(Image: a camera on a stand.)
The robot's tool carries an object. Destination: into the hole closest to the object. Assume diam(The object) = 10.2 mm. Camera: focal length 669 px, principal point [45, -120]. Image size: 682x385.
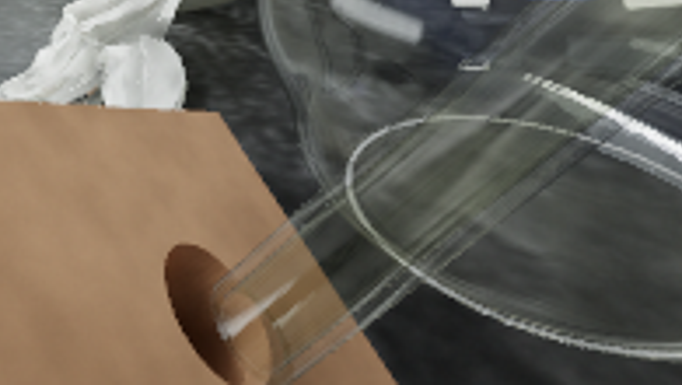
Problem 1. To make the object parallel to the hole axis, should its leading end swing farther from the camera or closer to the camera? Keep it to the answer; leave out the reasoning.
closer
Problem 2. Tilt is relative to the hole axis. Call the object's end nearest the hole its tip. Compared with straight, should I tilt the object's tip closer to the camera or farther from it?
Closer to the camera.
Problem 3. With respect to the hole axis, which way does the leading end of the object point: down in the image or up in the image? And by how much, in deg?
down, 3 deg
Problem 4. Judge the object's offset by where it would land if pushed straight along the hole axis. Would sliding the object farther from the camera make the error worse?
Yes
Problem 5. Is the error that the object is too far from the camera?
Yes
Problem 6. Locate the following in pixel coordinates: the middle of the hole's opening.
[217, 311]
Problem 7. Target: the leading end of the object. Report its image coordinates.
[251, 331]
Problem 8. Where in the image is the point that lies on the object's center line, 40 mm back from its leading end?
[573, 63]
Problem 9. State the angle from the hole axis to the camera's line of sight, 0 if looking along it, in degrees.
57 deg
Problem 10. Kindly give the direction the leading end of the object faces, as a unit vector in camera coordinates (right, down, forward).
[-0.55, 0.77, 0.33]
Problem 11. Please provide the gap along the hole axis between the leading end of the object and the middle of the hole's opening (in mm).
0.9 mm
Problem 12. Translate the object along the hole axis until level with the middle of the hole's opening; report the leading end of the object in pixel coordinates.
[245, 336]
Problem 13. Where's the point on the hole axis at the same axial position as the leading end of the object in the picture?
[223, 307]
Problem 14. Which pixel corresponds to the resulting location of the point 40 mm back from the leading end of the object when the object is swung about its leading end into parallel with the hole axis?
[598, 82]
